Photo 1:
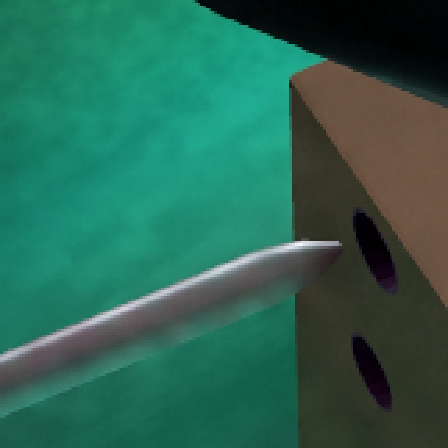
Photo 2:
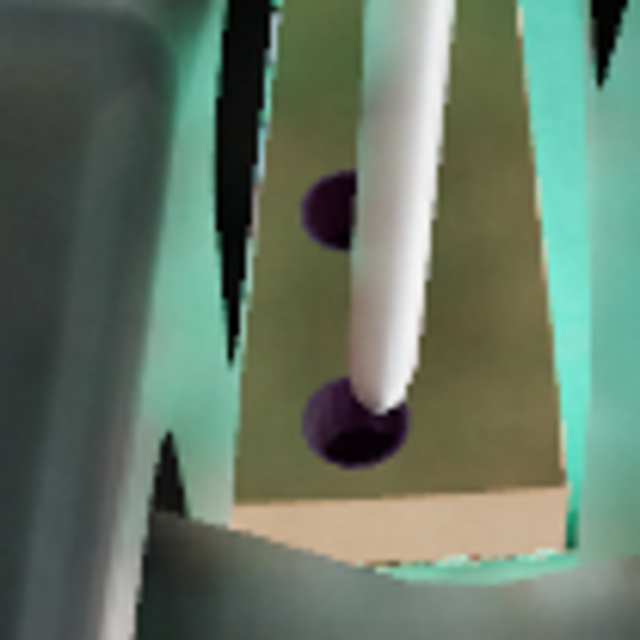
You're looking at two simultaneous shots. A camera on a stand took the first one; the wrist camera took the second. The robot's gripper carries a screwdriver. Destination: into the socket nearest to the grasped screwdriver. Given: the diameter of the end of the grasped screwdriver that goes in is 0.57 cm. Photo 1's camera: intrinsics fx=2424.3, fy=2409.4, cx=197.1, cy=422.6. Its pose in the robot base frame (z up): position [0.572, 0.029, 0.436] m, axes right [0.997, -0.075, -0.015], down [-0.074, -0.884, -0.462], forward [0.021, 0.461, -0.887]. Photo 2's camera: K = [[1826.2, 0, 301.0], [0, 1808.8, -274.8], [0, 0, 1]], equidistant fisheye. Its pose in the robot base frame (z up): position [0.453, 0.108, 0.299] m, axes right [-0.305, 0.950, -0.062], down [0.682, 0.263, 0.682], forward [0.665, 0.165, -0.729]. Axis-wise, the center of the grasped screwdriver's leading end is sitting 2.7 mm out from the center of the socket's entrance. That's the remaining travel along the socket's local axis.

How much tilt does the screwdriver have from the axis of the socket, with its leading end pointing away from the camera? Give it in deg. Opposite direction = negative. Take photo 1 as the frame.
-7
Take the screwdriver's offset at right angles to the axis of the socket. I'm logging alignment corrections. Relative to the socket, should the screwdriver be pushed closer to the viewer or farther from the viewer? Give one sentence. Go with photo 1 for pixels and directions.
It should be pushed closer to the viewer.
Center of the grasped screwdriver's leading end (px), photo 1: [341, 247]
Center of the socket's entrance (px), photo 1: [374, 251]
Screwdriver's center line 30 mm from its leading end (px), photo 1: [62, 359]
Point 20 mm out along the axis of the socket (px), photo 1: [195, 331]
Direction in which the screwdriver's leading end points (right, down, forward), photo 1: [0.92, -0.38, 0.07]
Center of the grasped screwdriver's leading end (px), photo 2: [377, 408]
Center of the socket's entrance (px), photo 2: [356, 421]
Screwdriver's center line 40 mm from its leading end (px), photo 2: [402, 122]
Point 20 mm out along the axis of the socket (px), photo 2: [341, 317]
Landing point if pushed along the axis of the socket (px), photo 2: [378, 421]
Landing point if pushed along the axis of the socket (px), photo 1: [365, 236]
